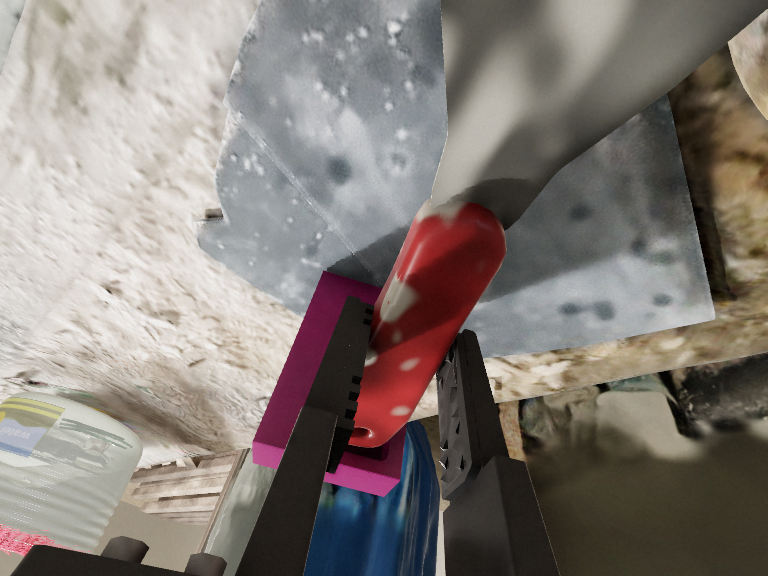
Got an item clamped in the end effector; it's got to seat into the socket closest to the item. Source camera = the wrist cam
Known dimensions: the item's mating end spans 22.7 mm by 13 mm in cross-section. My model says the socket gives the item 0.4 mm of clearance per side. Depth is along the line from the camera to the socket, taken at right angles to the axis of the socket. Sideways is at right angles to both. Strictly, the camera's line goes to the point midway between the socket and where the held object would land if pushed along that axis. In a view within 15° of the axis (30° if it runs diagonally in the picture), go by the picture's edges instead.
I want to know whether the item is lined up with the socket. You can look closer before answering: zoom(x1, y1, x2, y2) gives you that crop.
zoom(240, 310, 460, 530)
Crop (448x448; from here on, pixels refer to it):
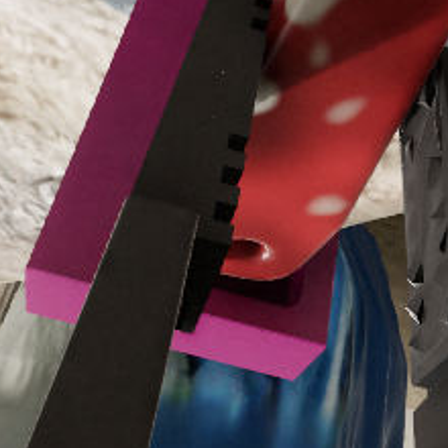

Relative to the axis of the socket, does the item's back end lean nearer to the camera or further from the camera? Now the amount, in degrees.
3 degrees further

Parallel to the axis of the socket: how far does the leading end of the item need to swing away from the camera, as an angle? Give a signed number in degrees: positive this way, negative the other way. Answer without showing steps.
3

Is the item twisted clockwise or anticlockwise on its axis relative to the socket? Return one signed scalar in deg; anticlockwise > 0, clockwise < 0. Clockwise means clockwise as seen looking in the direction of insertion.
3

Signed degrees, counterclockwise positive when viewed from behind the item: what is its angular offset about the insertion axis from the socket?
+3
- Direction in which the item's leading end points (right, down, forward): [-0.28, 0.69, 0.67]
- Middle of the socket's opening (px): (244,256)
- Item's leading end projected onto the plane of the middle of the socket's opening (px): (232,250)
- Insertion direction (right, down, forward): [-0.25, 0.66, 0.71]
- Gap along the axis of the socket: 2.3 mm
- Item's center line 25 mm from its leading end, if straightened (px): (265,186)
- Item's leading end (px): (234,245)
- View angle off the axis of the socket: 23 degrees
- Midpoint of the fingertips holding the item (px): (332,54)

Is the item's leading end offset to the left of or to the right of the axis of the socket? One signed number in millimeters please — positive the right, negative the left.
-2.6

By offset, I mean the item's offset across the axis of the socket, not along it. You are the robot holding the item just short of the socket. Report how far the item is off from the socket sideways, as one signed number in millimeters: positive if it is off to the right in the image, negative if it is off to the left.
-2.6 mm
